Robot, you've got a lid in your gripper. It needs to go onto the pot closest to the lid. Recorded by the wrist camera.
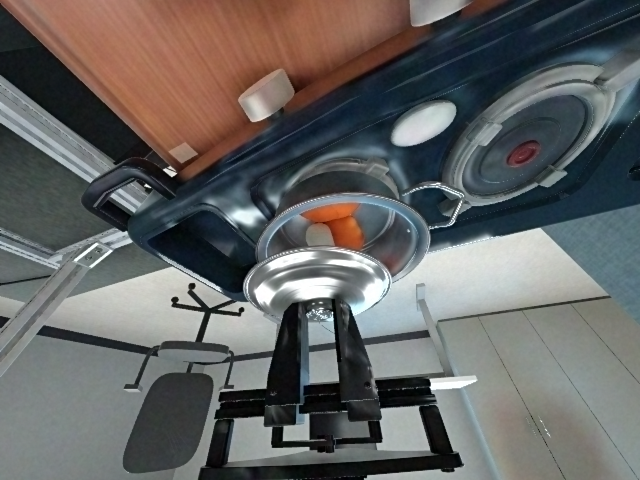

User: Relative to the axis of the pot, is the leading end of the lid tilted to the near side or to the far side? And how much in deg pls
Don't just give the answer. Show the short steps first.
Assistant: If it were straight, the lid would be seen about 64° from end-on
It's seen about 61° from end-on
Its back end leans 64 - 61 = 3° to the near side, so its leading end points to the far side
=> far side, 3 degrees
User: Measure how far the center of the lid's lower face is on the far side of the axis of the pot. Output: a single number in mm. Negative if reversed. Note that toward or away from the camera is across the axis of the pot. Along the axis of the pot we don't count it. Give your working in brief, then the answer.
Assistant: Leading end at [318, 290], pot at [341, 261]
Gap along the axis ≈ 6.2 mm
Pushed straight on, it lands at [318, 281]
Its miss has a component of 18.7 px to the far side
Scale that way ≈ 0.81 px/mm
Offset = 18.7 / 0.81 = 23.1 mm
=> 23.1
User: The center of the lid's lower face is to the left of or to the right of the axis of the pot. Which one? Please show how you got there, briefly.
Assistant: Leading end at [318, 290], pot at [341, 261]
Gap along the axis ≈ 6.2 mm
Pushed straight on, it lands at [318, 281]
Its miss has a component of 24.5 px left
Scale that way ≈ 1.56 px/mm
Offset = 24.5 / 1.56 = 15.7 mm
=> left
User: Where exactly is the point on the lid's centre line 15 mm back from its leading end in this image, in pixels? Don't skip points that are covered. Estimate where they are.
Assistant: [319, 312]
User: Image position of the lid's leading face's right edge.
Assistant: [389, 284]
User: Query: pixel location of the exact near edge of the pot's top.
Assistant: [342, 192]
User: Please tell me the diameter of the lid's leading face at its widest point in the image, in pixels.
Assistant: 146 px
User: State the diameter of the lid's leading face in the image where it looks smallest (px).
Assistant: 75 px
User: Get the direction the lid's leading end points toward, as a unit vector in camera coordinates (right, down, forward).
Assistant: [-0.05, -0.73, 0.68]
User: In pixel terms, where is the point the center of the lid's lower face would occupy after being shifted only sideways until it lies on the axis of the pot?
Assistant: [342, 270]
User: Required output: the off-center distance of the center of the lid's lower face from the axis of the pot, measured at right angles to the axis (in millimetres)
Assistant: 27.9 mm
